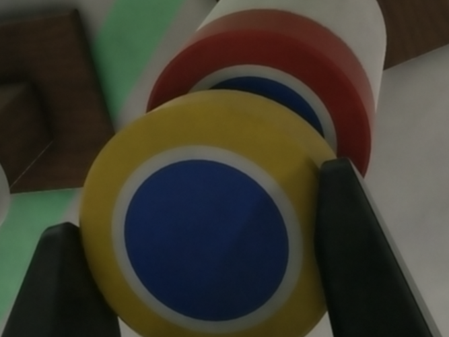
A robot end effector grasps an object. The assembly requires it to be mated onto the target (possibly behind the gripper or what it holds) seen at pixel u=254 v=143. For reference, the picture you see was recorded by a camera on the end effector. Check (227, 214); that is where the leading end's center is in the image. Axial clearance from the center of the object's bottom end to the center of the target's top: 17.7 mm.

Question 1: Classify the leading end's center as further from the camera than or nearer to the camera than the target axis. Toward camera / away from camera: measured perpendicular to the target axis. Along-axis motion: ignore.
Further
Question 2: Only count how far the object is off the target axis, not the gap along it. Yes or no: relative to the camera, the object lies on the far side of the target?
Yes
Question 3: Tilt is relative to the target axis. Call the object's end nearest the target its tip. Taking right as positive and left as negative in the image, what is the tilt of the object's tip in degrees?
7°
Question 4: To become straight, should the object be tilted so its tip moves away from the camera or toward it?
It should be tilted so its tip moves toward the camera.
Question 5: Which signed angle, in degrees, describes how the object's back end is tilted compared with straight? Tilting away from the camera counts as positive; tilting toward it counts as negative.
-10°
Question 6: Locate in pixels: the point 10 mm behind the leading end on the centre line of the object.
(210, 236)
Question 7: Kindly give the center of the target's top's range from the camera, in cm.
14.1 cm
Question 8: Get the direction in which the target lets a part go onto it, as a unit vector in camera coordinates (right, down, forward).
[0.23, -0.51, 0.83]
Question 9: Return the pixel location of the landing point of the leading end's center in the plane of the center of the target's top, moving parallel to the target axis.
(249, 164)
